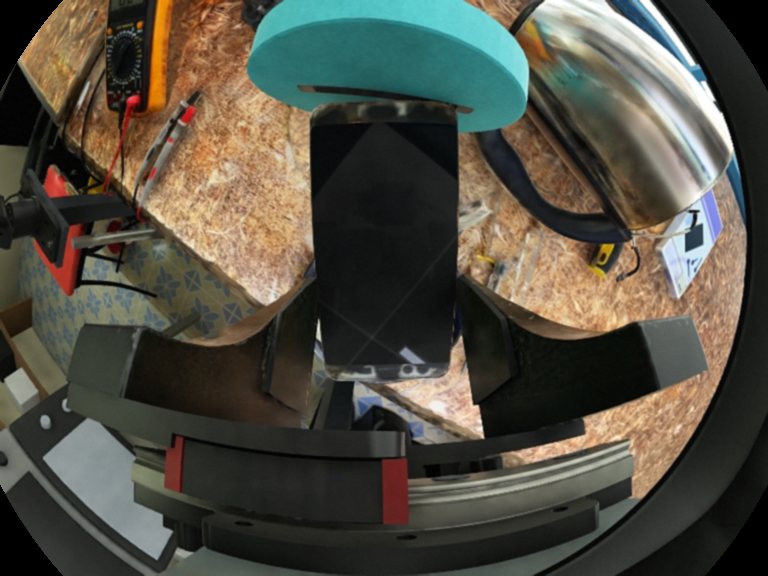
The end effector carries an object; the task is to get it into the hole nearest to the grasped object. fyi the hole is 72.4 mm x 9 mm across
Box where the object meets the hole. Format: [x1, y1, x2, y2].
[220, 30, 610, 420]
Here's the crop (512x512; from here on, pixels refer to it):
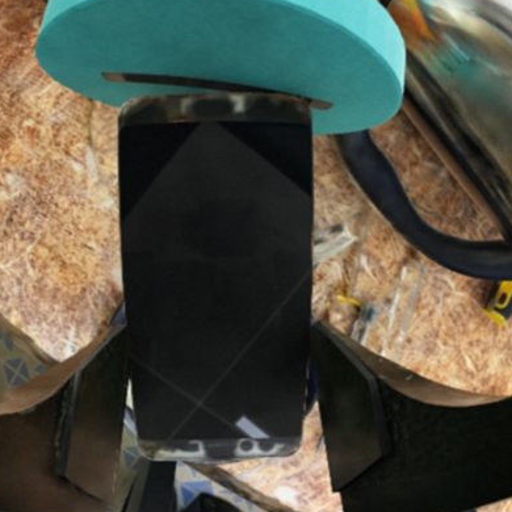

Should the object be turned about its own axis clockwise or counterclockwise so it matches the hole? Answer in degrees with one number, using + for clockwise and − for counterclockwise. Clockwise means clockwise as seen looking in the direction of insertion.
-1

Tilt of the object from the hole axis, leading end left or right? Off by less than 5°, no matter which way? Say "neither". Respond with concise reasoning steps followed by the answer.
Leading end at x=214, y=94
50 mm back along its center line: x=216, y=224
If it were straight, that would be at x=194, y=222
The difference has a component of 22.5 px right
At about 2.74 px/mm, that's 22.5 / 2.74 = 8.2 mm
Its back end leans asin(8.2 / 50) = 9° that way, so its leading end points left
Final answer: left

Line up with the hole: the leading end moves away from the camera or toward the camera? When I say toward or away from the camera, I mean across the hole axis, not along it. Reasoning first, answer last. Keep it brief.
Leading end at x=214, y=94, hole at x=216, y=85
Gap along the axis ≈ 4.8 mm
Pushed straight in, it lands at x=216, y=83
Its miss has a component of 2.2 px toward the camera
Scale that way ≈ 0.89 px/mm
Offset = 2.2 / 0.89 = 2.5 mm
Final answer: away
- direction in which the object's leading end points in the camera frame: [-0.02, -0.96, -0.28]
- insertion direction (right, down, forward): [0.15, -0.95, -0.28]
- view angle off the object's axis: 71°
